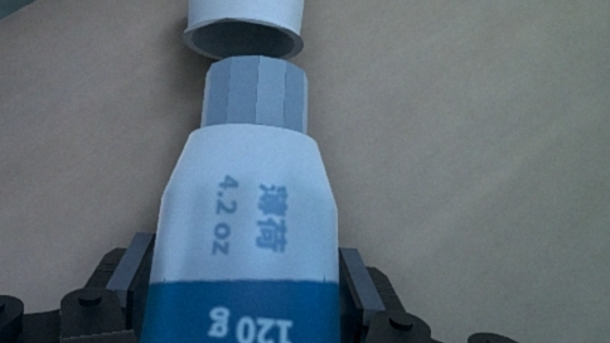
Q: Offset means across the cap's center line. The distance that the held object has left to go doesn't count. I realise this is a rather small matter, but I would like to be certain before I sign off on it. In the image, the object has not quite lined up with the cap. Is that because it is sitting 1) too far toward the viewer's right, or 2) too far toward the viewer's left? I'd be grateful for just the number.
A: 1
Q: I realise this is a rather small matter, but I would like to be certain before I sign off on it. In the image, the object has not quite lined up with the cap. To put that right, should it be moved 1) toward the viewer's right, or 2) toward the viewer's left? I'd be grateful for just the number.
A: 2
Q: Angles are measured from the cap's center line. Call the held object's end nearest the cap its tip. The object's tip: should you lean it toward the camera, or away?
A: toward
